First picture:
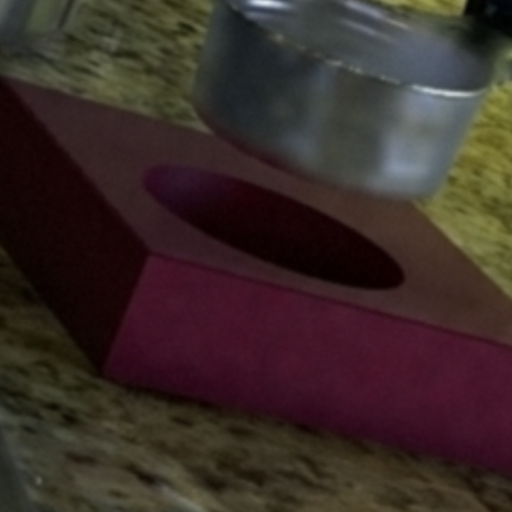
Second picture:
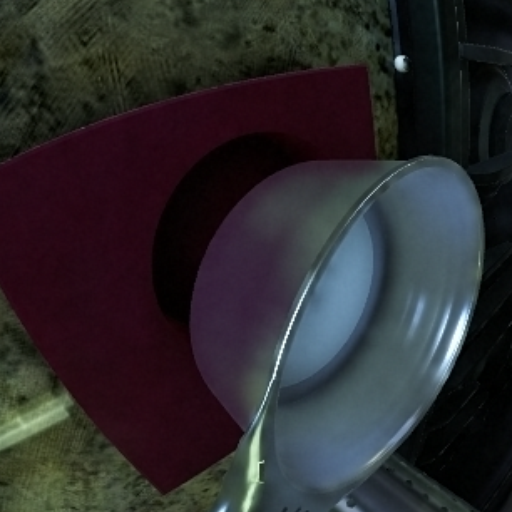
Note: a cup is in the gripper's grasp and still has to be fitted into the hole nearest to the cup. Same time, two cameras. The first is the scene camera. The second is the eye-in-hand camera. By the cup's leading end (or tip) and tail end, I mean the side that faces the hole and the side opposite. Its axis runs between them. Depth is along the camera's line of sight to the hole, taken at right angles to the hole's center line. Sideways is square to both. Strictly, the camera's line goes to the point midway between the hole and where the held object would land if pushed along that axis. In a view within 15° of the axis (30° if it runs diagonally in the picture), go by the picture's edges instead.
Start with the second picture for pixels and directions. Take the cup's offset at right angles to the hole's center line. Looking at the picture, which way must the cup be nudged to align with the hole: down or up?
Up
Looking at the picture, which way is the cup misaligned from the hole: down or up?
Down
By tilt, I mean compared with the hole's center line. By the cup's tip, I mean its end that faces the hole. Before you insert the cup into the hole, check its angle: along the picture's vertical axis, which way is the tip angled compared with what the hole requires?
Down
